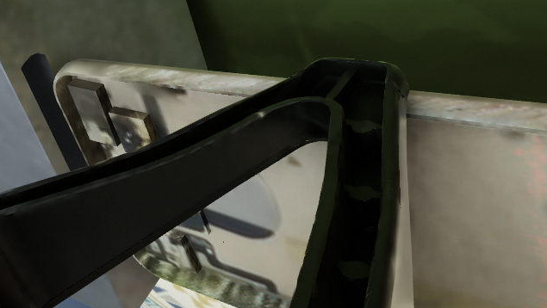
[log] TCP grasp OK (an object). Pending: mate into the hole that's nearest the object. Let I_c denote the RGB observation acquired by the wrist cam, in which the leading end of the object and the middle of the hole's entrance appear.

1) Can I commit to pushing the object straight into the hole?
No. Tilt the object's rear end 4° to the far side, pivoting on its leading end. Shift the object 0.002 m to the near side. Then push it straight in.

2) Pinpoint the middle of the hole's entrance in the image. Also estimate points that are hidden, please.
[81, 165]

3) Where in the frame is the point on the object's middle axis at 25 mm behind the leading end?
[178, 189]

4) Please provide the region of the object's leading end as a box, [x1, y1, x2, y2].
[49, 74, 140, 254]

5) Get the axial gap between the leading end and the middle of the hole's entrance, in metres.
0.004 m

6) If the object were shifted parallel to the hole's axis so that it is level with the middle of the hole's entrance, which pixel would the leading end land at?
[87, 166]
